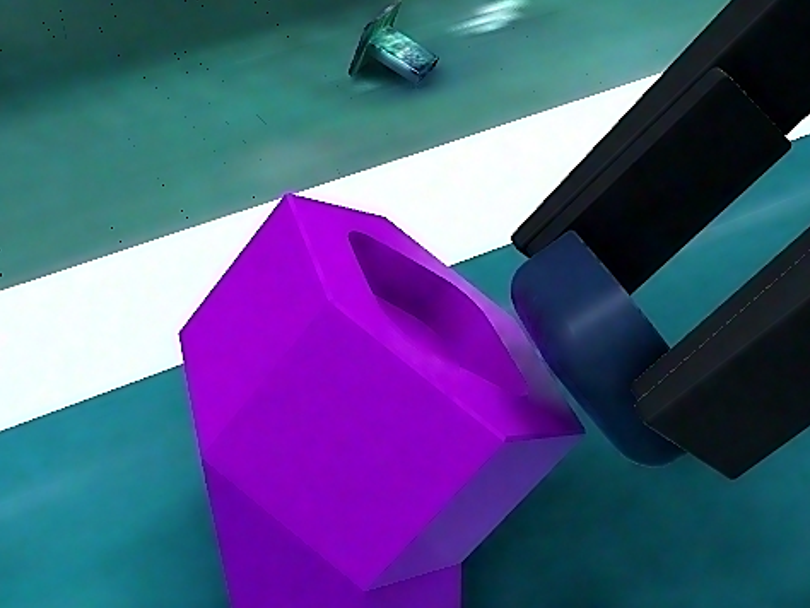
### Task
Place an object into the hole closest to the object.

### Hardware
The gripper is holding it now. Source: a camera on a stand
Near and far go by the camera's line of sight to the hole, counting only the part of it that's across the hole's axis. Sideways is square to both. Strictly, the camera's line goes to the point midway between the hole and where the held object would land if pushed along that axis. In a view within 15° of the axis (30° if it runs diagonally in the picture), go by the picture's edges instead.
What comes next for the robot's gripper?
Tilt the object's tail end 12° left and 11° toward the camera, pivoting on its leading end. Roll it 14° counterclockwise, as seen from its tail end. Move the object 22.0 mm left and 1.0 mm away from the camera. Then slide it straight in.
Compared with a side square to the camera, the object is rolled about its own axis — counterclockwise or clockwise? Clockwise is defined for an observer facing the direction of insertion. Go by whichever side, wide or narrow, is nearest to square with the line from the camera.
Counterclockwise
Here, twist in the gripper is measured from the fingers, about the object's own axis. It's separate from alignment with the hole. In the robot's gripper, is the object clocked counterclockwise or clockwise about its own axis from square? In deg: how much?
19° clockwise
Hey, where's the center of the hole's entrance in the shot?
(436, 310)
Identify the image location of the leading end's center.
(564, 379)
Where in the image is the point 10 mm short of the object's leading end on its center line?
(617, 342)
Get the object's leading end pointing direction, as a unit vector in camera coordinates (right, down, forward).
[-0.78, 0.60, 0.16]
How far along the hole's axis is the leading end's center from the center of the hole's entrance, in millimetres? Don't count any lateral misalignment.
5.7 mm
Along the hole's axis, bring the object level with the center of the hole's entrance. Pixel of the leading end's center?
(540, 405)
